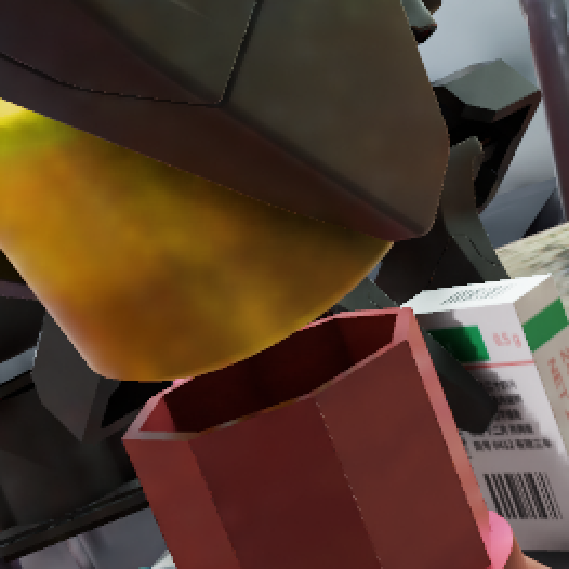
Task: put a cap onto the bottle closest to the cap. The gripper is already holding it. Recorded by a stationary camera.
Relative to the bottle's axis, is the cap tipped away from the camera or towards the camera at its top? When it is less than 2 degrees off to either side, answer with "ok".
Towards

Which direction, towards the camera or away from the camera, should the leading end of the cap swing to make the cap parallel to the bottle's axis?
Towards

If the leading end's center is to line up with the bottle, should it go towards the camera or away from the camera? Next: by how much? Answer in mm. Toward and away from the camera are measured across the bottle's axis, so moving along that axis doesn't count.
Towards, 0.8 mm

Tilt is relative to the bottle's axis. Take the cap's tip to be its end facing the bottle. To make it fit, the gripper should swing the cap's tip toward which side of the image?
Left

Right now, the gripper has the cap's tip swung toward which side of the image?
Right

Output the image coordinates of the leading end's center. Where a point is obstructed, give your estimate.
(262, 270)

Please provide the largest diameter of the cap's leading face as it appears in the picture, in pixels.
366 px

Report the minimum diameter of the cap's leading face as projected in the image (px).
139 px

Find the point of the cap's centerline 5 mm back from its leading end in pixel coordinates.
(235, 228)

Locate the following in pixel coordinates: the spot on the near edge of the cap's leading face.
(301, 338)

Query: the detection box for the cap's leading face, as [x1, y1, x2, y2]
[102, 166, 422, 393]

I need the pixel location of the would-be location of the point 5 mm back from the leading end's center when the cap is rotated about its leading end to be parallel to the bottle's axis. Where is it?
(243, 220)

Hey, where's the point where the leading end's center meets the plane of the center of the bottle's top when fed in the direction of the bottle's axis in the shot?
(297, 357)

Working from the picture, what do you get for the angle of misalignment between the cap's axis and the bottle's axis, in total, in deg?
17 degrees
